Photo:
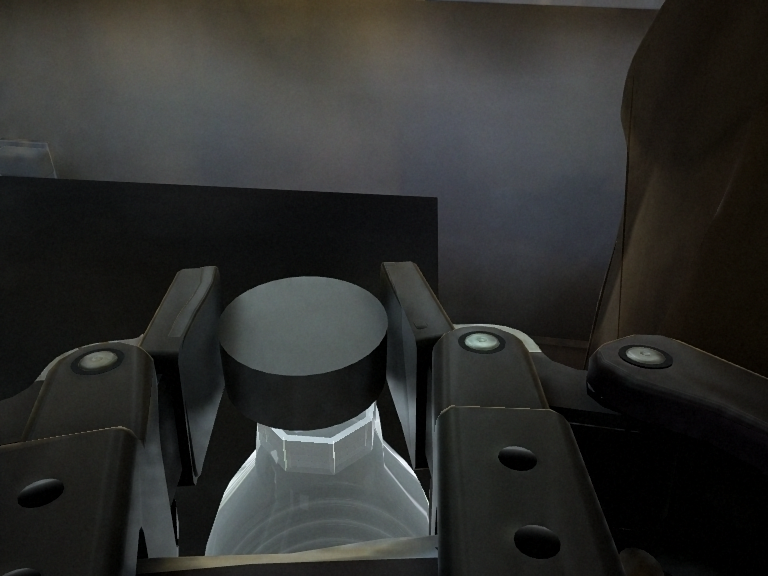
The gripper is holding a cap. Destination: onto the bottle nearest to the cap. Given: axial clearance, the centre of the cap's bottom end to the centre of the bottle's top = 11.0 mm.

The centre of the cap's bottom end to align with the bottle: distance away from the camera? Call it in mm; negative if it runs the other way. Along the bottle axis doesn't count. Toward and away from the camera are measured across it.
4
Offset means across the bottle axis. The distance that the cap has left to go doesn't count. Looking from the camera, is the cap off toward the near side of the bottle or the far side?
Near side
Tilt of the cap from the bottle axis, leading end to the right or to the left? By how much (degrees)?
0 degrees
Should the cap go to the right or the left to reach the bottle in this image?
The right
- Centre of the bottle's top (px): [317, 399]
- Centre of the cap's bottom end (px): [306, 372]
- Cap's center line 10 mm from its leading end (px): [304, 329]
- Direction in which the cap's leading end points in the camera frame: [-0.02, 0.84, 0.54]
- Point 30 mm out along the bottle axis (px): [311, 273]
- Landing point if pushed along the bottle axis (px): [309, 415]
